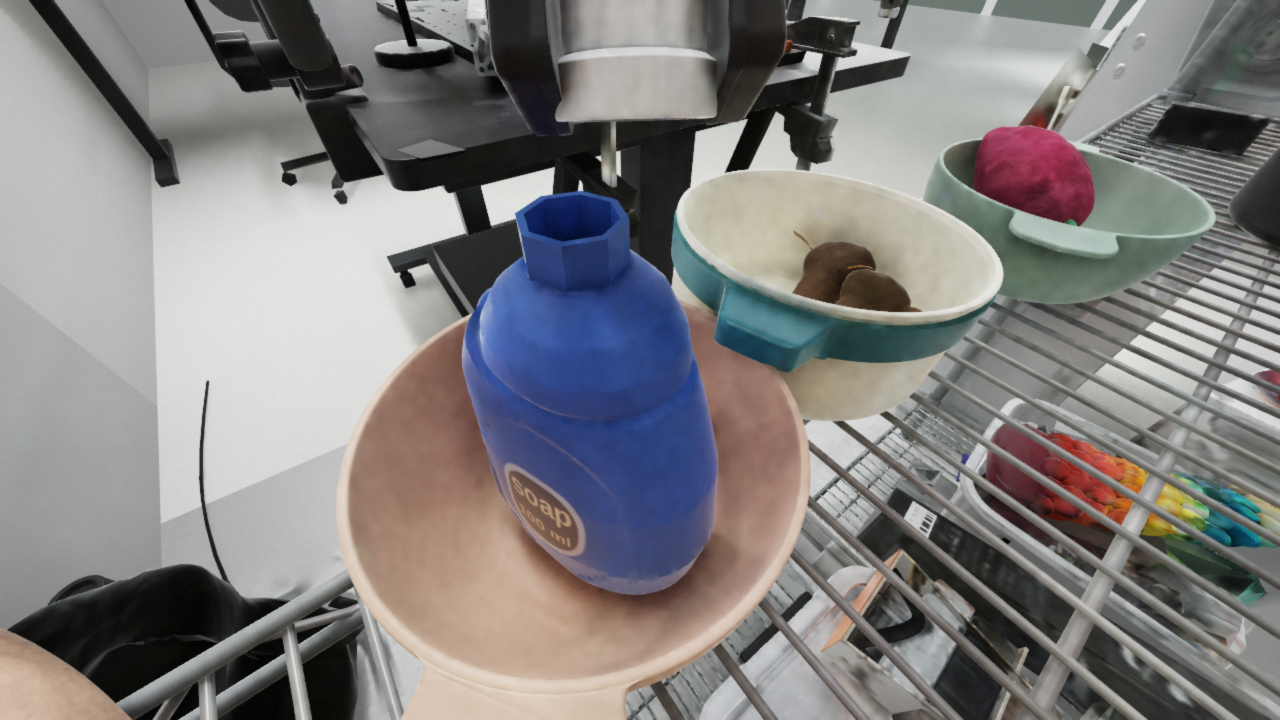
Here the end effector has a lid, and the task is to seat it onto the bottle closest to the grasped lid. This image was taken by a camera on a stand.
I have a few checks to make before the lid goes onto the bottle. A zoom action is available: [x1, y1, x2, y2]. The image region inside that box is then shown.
[490, 0, 830, 340]
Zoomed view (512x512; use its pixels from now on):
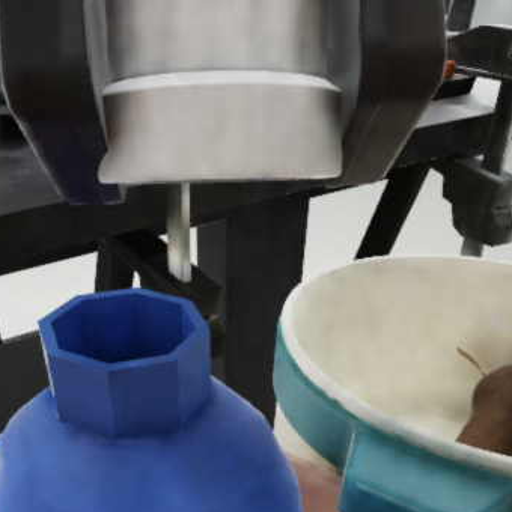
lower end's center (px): (219, 180)
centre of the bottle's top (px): (123, 324)
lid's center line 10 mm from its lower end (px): (216, 59)
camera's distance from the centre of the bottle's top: 7.9 cm
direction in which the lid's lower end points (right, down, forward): [0.02, 0.88, 0.47]
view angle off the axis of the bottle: 63°
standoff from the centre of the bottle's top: 14.0 mm
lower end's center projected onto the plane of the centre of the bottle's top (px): (219, 311)
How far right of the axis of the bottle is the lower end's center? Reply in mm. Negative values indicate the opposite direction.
11.1
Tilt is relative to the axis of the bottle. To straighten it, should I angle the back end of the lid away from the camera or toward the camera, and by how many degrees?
Toward the camera, 18 degrees
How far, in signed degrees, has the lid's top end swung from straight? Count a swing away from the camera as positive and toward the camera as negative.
+18°
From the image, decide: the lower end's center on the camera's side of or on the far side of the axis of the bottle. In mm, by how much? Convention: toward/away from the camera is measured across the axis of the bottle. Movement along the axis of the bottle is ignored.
far side, 2.4 mm
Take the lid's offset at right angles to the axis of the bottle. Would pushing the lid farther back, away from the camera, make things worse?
Yes
